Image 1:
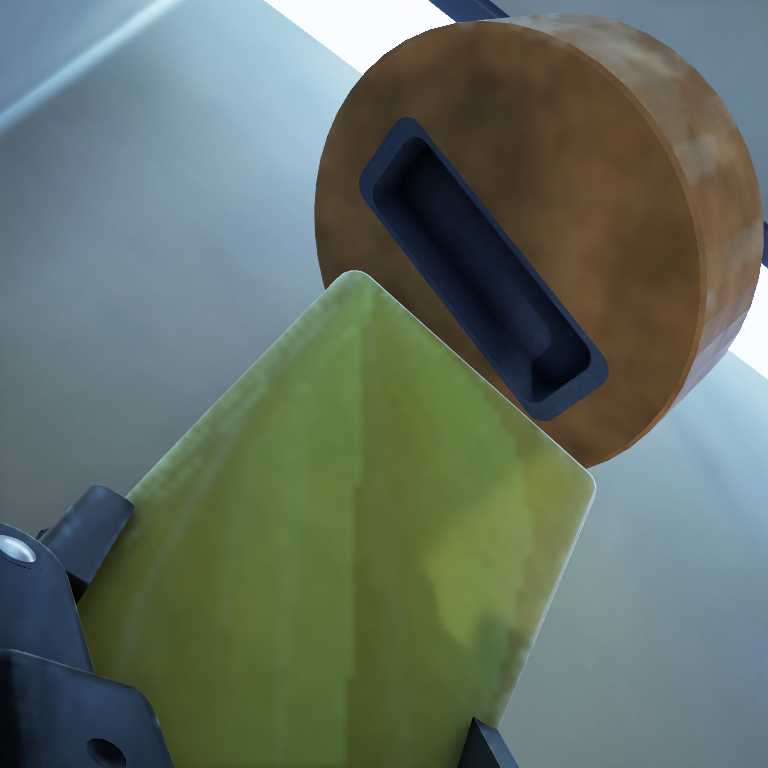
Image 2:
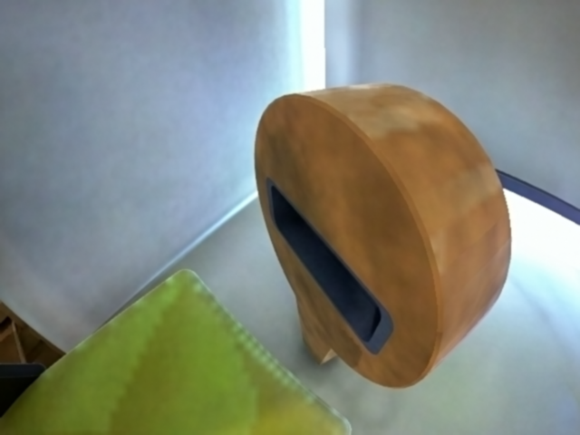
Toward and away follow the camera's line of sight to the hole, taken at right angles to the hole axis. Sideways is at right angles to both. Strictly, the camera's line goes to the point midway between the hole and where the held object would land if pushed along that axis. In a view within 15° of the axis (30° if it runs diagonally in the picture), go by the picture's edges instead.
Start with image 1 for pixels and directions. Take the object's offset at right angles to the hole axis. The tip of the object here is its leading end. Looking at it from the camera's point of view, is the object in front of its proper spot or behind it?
front

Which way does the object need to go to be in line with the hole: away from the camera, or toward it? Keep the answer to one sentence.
It needs to go away from the camera.

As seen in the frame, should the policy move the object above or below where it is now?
Above

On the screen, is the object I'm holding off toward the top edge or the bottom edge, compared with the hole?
bottom

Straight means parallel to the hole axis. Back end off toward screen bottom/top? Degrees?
Toward screen bottom, 17°

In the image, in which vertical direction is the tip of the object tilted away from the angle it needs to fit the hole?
Up

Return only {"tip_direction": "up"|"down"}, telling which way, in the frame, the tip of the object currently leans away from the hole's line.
{"tip_direction": "up"}
